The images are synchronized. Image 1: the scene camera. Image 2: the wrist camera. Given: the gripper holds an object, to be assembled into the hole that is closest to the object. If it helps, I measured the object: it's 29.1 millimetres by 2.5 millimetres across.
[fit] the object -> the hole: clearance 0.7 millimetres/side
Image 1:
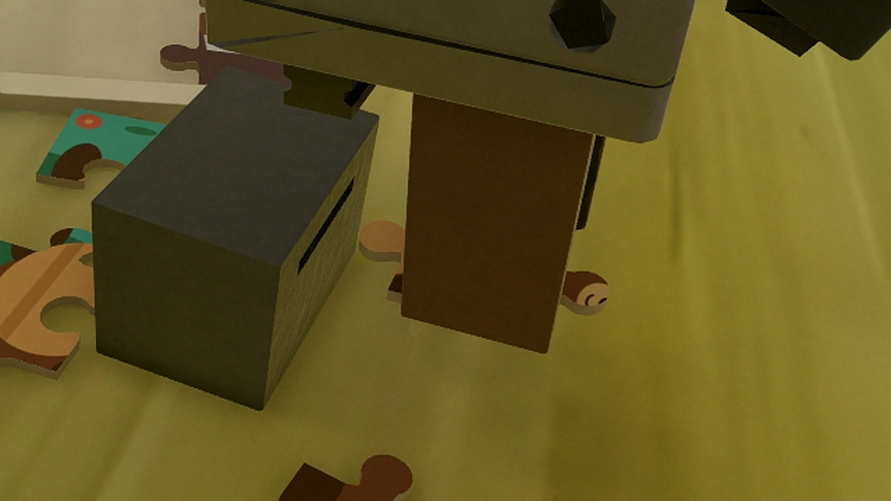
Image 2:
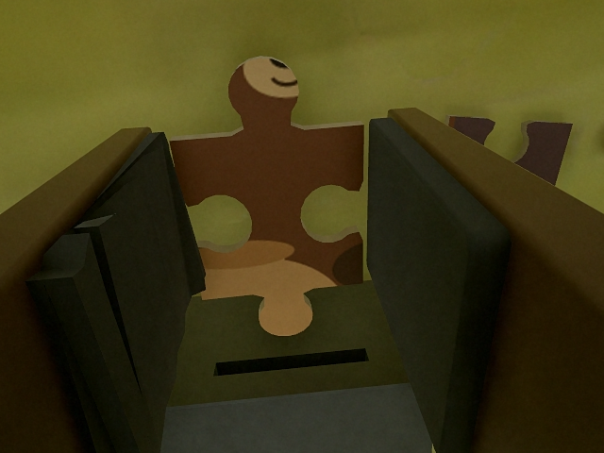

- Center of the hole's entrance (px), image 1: (327, 223)
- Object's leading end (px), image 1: (360, 235)
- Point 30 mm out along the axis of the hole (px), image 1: (470, 272)
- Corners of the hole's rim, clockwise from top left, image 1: (354, 175), (352, 190), (297, 276), (299, 261)
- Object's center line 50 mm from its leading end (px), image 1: (608, 298)
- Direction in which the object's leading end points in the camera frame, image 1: [-0.96, -0.24, 0.16]
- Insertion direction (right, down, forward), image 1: [-0.94, -0.32, 0.09]
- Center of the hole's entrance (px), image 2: (291, 361)
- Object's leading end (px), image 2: (287, 331)
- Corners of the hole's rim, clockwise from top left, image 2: (215, 362), (365, 348), (369, 360), (213, 376)
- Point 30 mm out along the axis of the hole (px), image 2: (277, 221)
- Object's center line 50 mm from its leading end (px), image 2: (260, 56)
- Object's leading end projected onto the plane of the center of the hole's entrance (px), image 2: (290, 360)
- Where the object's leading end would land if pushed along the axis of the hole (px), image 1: (327, 224)

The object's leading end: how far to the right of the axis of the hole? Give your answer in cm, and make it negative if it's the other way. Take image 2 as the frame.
-0.02

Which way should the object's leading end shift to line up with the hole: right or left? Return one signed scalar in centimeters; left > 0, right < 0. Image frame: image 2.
-0.02

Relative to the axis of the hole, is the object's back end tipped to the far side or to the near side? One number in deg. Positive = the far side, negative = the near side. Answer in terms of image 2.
-6
